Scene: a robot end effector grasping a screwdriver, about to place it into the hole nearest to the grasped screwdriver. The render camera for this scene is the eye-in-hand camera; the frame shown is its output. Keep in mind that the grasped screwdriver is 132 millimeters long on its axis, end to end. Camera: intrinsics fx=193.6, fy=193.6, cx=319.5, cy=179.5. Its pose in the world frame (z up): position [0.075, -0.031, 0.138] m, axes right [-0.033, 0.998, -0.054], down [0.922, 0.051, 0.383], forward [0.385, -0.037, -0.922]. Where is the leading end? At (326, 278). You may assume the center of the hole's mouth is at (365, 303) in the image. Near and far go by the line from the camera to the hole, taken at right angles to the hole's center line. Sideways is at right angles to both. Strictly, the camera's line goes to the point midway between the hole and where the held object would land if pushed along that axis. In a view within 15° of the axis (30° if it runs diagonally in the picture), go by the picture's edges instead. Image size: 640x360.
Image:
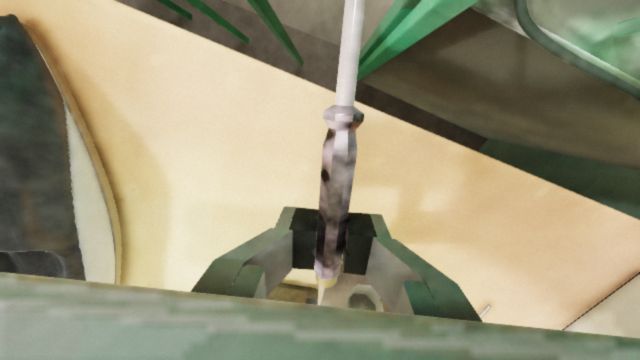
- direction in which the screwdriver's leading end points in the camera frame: [-0.06, 0.91, 0.41]
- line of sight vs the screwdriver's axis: 38.9°
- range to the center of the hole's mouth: 10.2 cm
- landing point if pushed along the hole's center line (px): (325, 280)
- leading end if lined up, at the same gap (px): (366, 301)
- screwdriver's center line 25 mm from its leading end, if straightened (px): (328, 253)

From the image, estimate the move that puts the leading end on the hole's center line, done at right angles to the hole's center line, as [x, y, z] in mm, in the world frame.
[2.9, 17.5, 7.6]

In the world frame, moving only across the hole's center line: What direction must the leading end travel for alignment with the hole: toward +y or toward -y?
+y

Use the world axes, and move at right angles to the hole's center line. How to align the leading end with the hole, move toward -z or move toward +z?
+z

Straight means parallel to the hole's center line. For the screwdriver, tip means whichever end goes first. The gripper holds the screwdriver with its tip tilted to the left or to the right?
The tip is tilted to the right.

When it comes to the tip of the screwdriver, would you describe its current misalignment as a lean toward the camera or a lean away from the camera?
Toward

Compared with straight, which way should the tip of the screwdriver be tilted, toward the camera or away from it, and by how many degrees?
Away from the camera, 19.0°

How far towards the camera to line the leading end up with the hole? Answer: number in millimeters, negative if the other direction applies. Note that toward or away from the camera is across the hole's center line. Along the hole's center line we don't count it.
2

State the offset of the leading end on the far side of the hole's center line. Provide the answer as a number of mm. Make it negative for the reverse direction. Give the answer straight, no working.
2

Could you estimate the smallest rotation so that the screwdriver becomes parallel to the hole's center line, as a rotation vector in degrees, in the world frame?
[1, 19, 2]

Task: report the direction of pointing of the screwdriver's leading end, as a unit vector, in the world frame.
[1.00, -0.03, -0.03]
